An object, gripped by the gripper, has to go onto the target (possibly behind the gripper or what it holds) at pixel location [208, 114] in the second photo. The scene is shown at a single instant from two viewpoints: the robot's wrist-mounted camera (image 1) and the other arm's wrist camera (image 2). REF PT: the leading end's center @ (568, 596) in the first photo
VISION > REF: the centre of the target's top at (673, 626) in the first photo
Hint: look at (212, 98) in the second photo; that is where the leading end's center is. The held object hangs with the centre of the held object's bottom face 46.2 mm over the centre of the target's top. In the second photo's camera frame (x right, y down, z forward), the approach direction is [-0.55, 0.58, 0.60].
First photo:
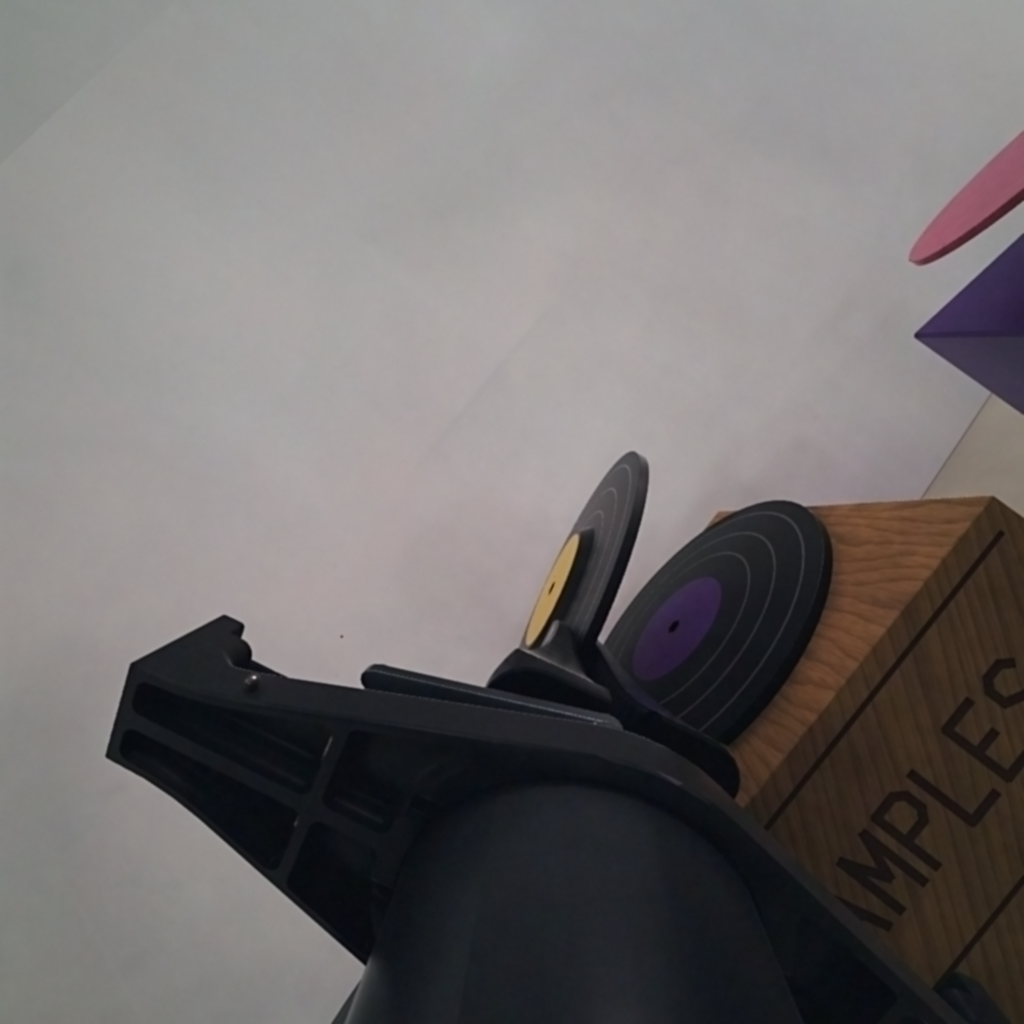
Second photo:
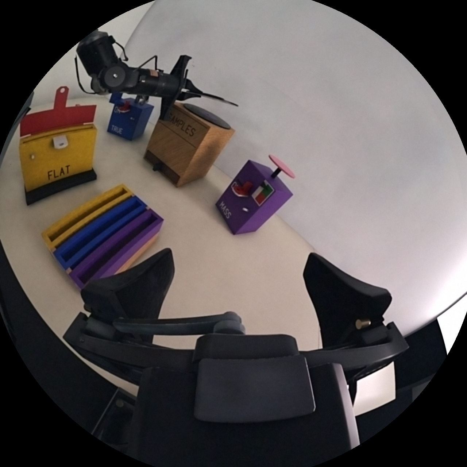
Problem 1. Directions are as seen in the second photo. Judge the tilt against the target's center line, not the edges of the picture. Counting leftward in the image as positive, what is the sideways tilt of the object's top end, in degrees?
12.0°
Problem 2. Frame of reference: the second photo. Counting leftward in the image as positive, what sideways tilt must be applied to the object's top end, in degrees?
-12.0°
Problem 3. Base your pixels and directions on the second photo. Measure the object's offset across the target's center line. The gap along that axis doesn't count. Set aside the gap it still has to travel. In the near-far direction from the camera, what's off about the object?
It's too far from the camera.
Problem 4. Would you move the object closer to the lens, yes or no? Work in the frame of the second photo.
Yes
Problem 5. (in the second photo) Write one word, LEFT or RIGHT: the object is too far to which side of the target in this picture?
LEFT
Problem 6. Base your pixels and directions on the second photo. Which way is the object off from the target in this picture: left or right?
left
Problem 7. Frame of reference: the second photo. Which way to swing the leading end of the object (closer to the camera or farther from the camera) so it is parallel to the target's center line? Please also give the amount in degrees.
5.1 degrees farther
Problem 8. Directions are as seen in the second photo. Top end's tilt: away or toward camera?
away
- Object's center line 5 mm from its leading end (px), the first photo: (559, 591)
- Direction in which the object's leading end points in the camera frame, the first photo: [0.90, 0.43, -0.02]
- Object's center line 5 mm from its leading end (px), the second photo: (213, 97)
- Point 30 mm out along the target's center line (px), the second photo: (213, 106)
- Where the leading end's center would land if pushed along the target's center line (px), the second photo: (203, 111)
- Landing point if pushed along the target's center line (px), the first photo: (644, 656)
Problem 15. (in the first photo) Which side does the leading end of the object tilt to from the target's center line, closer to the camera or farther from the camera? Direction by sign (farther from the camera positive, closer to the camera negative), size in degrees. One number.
+1.3
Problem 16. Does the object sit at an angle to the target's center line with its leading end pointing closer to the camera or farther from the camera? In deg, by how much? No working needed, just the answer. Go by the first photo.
1.3 degrees farther
